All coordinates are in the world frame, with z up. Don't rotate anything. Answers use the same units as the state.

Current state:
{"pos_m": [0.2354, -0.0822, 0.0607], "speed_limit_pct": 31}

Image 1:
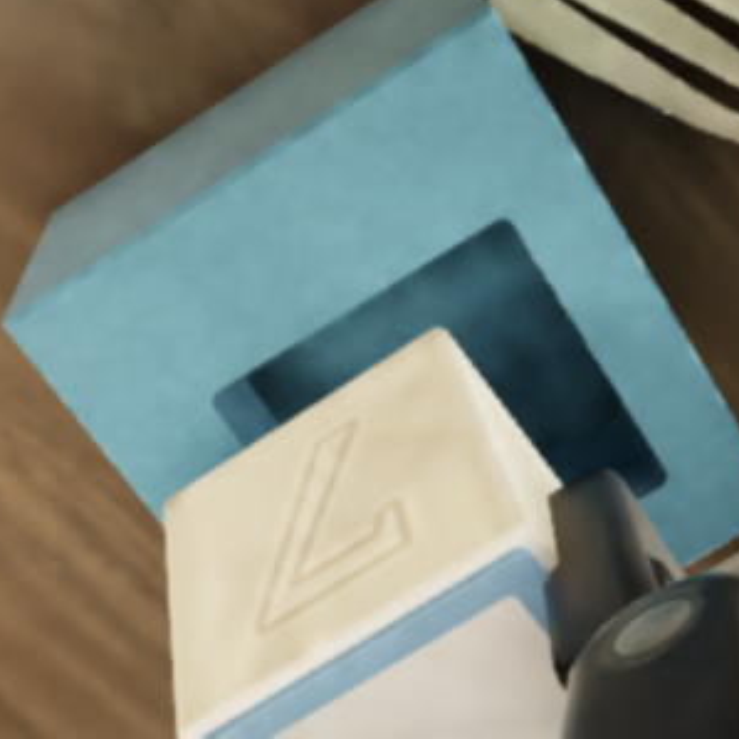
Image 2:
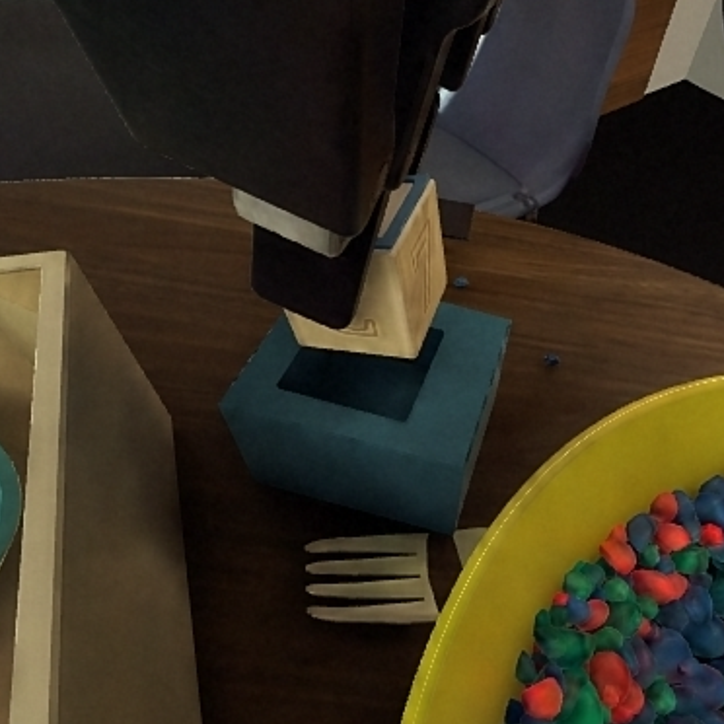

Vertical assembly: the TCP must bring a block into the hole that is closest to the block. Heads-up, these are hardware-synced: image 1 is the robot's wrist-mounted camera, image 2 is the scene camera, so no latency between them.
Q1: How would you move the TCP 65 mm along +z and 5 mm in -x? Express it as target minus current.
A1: [-0.0050, 0.0000, 0.0650]
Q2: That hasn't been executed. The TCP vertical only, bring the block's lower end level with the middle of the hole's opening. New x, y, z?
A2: [0.2354, -0.0822, 0.0512]
